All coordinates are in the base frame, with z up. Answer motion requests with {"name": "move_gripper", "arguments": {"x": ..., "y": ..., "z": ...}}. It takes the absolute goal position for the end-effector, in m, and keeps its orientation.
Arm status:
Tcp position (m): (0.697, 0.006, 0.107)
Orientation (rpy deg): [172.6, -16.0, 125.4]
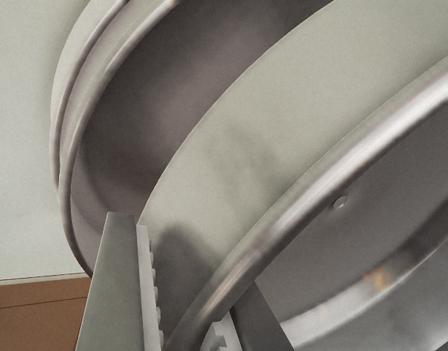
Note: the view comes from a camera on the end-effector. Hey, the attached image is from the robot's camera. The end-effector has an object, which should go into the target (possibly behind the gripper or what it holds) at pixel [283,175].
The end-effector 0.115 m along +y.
{"name": "move_gripper", "arguments": {"x": 0.697, "y": 0.121, "z": 0.107}}
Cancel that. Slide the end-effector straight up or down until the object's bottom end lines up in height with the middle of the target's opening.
{"name": "move_gripper", "arguments": {"x": 0.697, "y": 0.006, "z": 0.085}}
